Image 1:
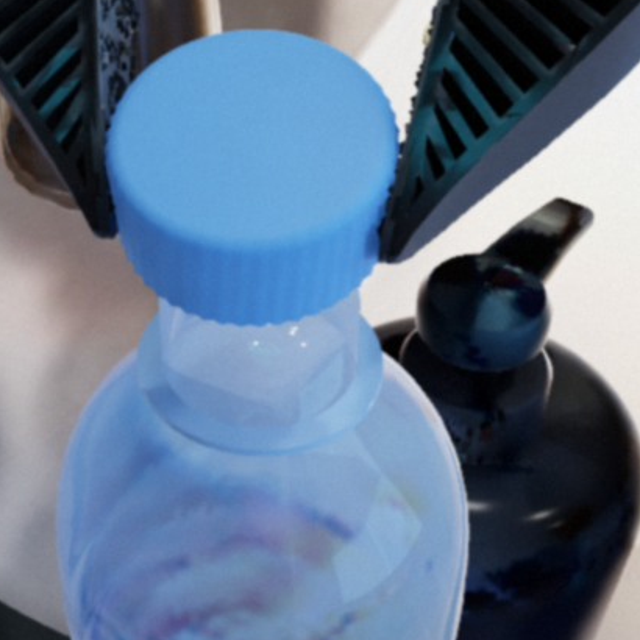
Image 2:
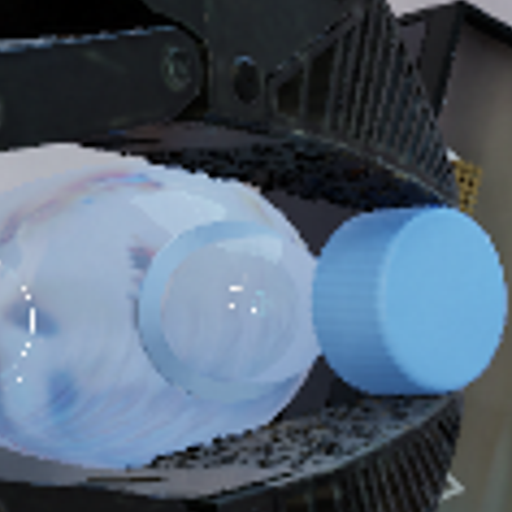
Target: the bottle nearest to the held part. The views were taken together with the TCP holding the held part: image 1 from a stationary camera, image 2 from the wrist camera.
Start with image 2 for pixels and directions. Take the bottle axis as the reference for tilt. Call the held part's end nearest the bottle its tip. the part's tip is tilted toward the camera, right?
yes

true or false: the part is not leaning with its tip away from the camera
true

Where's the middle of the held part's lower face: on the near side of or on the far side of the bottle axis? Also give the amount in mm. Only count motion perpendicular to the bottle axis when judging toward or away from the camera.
9 mm to the far side

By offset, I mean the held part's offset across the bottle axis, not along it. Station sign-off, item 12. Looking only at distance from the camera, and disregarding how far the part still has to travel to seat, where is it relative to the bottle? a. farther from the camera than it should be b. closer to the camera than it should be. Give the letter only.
a
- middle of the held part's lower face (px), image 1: [253, 210]
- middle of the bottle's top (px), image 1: [258, 298]
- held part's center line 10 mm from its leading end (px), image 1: [250, 154]
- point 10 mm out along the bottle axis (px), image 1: [258, 238]
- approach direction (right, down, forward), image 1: [0.09, 0.76, 0.64]
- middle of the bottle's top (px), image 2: [265, 309]
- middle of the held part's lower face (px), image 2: [382, 302]
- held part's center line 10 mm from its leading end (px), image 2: [430, 300]
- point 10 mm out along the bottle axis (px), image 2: [295, 308]
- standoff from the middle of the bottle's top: 22 mm
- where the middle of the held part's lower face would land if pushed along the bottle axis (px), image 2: [314, 305]
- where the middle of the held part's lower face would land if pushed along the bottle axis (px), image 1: [253, 348]

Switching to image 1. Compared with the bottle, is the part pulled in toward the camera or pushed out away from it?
Pulled in

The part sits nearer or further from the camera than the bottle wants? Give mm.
Nearer, 9 mm.

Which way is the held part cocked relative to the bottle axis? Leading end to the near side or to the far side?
far side

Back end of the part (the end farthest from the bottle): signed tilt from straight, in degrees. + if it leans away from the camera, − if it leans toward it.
-14°
